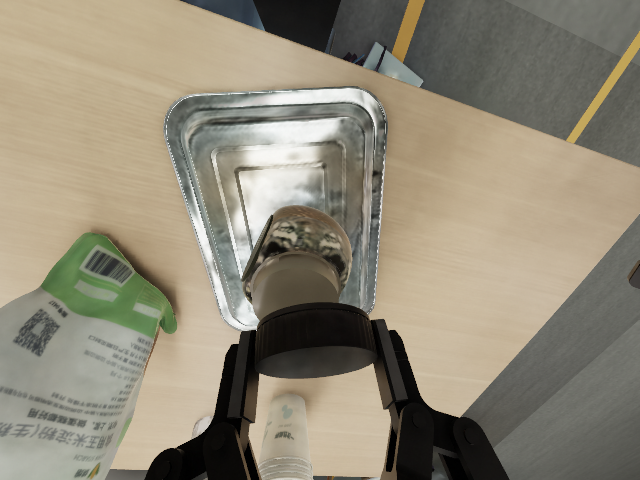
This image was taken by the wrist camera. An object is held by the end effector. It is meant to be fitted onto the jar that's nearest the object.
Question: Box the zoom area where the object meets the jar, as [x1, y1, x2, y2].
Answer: [170, 160, 400, 390]
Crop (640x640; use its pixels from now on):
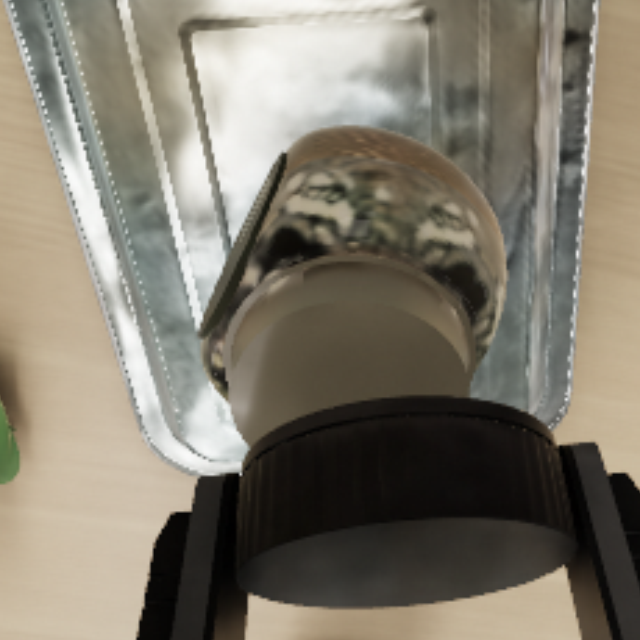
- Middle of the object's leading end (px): (401, 465)
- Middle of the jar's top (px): (350, 401)
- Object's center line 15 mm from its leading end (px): (406, 544)
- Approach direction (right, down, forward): [-0.07, -0.44, 0.89]
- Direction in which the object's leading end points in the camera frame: [-0.08, -0.75, 0.65]
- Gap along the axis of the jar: 19.3 mm
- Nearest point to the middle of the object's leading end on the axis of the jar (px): (348, 467)
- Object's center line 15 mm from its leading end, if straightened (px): (404, 529)
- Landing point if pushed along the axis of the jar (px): (397, 400)
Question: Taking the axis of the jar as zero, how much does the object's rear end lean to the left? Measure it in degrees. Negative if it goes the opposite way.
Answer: -1.5
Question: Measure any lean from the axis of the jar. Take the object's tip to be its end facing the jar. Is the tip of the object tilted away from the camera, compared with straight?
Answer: No
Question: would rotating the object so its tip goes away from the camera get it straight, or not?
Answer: yes
